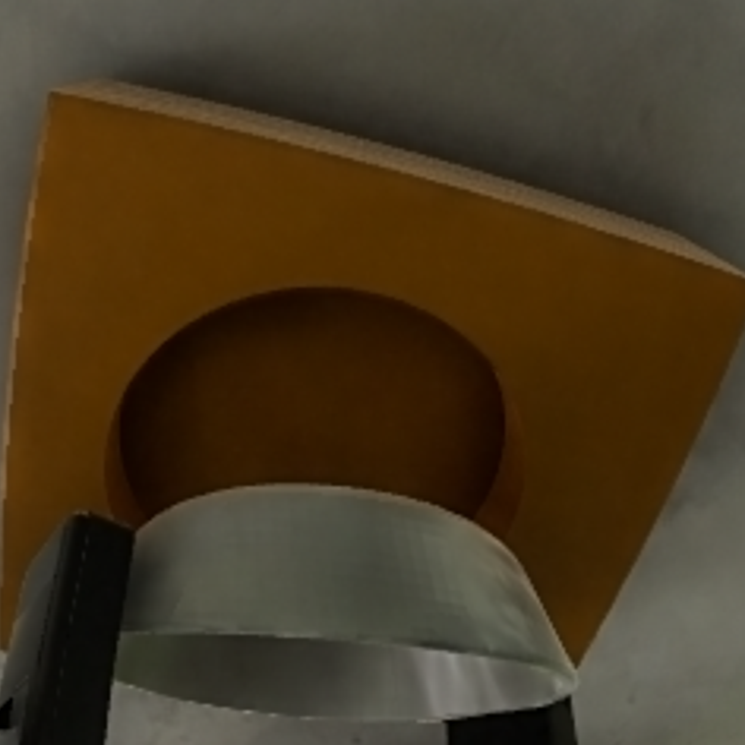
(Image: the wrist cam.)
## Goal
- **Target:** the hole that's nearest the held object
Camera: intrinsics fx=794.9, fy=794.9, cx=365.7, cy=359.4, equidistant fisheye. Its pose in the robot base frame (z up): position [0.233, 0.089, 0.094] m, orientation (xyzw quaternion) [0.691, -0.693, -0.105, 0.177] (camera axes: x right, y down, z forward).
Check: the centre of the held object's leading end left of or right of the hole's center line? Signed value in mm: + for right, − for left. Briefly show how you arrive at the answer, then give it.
Leading end at (328,539), hole at (317,489)
Gap along the axis ≈ 13.3 mm
Pushed straight in, it lands at (323,490)
Its miss has a component of 5.9 px right
Scale that way ≈ 6.29 px/mm
Offset = 5.9 / 6.29 = 0.9 mm
Answer: 0.9
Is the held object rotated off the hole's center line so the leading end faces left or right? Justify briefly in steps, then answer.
Leading end at (328,539)
20 mm back along its center line: (318,674)
If it were straight, that would be at (338,631)
The difference has a component of 24.6 px left
At about 7.69 px/mm, that's 24.6 / 7.69 = 3.2 mm
Its rear end leans asin(3.2 / 20) = 9° that way, so its leading end points right
Answer: right
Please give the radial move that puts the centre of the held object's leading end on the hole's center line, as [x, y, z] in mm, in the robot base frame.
[0.3, 1.0, 0.0]
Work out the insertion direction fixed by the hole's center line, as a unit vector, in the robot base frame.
[0.00, 0.00, -1.00]
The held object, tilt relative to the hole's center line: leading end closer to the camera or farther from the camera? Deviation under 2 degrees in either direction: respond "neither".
closer
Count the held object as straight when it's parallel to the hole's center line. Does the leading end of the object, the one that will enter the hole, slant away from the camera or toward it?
toward
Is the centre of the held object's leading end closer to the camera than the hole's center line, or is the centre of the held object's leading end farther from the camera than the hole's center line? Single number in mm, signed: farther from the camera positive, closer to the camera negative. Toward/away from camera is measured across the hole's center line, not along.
0.3
